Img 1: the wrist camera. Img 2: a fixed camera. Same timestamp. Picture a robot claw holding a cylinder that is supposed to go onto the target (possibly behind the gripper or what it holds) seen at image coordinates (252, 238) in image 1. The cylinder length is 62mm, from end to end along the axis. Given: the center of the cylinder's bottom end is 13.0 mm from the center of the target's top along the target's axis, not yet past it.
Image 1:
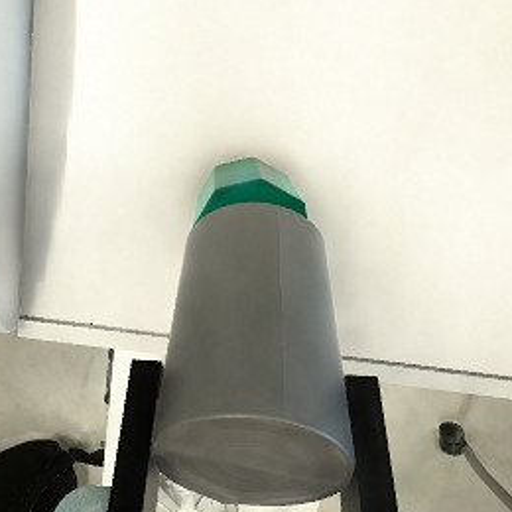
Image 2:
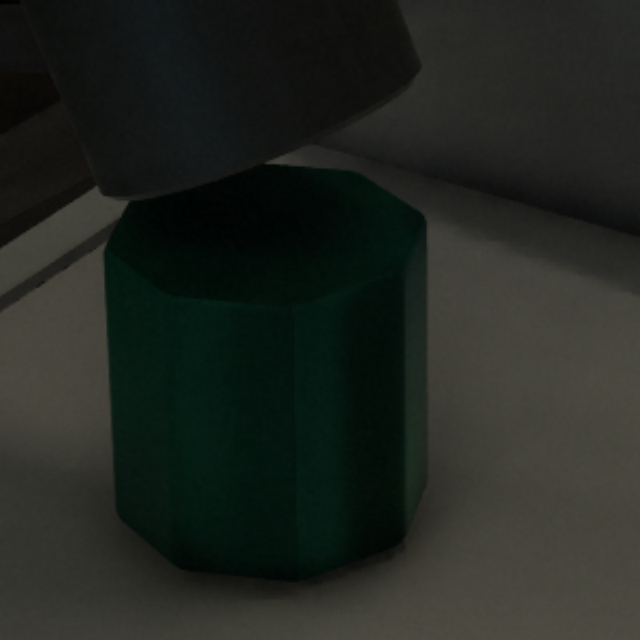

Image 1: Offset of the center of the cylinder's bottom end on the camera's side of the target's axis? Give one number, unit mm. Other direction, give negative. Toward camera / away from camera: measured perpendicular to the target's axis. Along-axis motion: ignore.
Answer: 0
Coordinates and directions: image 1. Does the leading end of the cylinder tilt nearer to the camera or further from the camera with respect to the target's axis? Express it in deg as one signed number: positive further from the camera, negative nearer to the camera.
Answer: -24
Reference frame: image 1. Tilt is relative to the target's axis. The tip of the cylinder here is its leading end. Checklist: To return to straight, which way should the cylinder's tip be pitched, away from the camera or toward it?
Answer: The tip should be pitched 24° away from the camera.
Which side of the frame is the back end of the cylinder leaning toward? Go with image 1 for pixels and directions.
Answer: Left
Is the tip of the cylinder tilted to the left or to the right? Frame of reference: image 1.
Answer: The tip is tilted to the right.
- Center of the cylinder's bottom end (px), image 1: (254, 253)
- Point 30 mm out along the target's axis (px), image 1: (259, 275)
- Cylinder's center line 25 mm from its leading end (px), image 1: (253, 321)
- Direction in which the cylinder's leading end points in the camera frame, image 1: [0.11, -0.62, 0.78]
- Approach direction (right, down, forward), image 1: [0.04, -0.22, 0.97]
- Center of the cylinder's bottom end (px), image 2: (263, 134)
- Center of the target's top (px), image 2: (264, 228)
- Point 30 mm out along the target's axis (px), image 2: (259, 10)
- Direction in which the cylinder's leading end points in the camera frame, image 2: [0.37, 0.90, 0.24]
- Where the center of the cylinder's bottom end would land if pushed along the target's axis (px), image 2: (265, 227)
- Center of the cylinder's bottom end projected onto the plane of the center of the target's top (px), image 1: (252, 238)
